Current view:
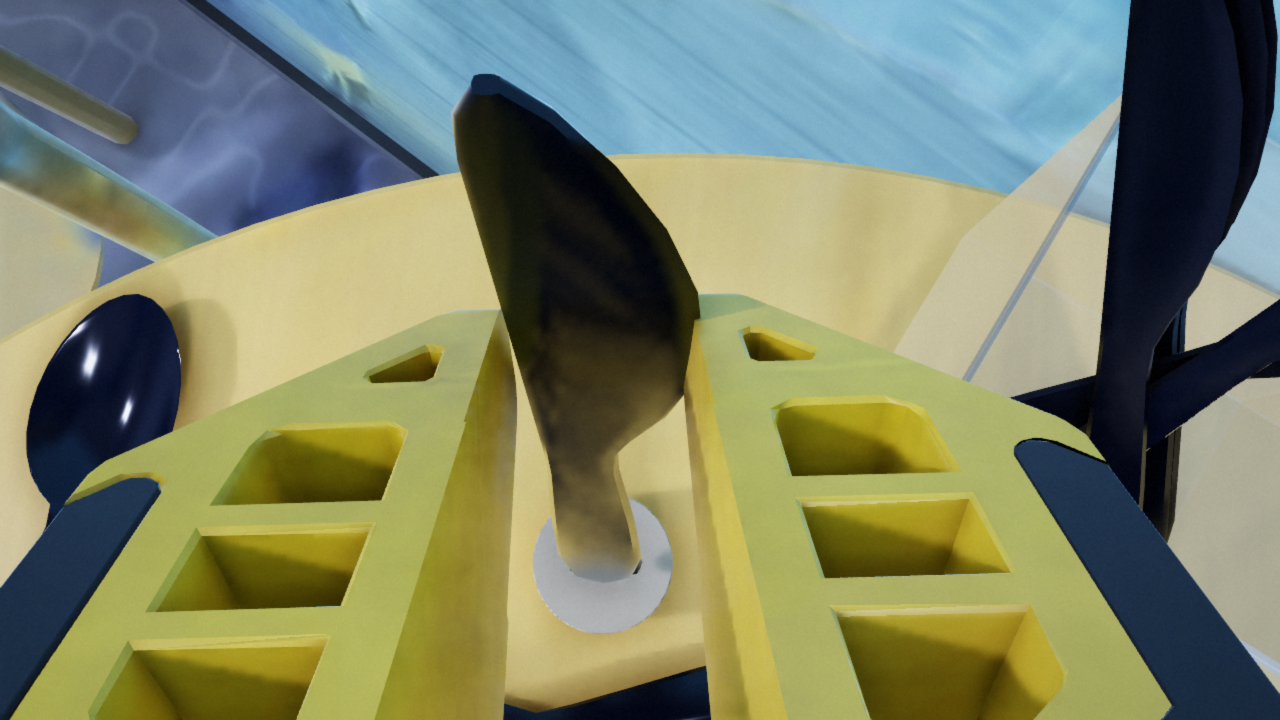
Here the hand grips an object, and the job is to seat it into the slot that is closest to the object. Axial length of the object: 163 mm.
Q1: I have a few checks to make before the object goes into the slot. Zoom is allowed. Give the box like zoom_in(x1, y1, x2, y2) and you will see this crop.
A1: zoom_in(510, 480, 680, 650)
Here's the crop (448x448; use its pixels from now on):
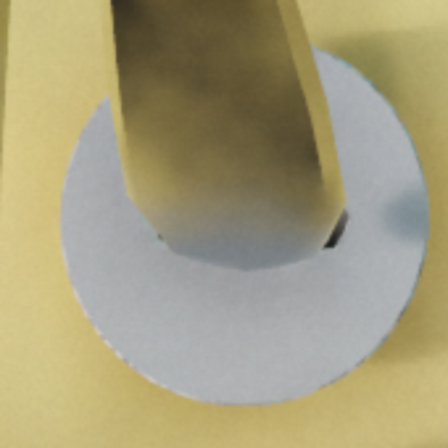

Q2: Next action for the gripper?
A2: Swing the object's rear end 11° toward the bottom of the picture, pivoting on its leading end. Shift the object 2.1 mm toward the top of the picture. Then slide it straight in.

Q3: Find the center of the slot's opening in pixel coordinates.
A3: (244, 217)

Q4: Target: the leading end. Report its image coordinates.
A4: (244, 251)

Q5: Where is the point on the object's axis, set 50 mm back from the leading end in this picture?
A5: (238, 96)

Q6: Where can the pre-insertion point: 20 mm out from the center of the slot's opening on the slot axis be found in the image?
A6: (237, 221)

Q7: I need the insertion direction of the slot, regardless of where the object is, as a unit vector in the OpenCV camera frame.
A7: [-0.01, 0.15, 0.99]

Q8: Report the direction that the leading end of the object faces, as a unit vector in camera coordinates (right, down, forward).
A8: [-0.02, 0.34, 0.94]

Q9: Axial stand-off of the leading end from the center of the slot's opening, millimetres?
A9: Hard to tell from nearly end-on: about 0 to 19 mm. A side view would settle it.

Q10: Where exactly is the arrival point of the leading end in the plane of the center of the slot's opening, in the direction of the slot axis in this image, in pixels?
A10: (249, 246)

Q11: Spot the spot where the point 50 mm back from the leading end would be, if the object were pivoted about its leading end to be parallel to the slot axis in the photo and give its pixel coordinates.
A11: (221, 272)

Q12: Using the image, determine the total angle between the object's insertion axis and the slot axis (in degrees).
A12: 11°
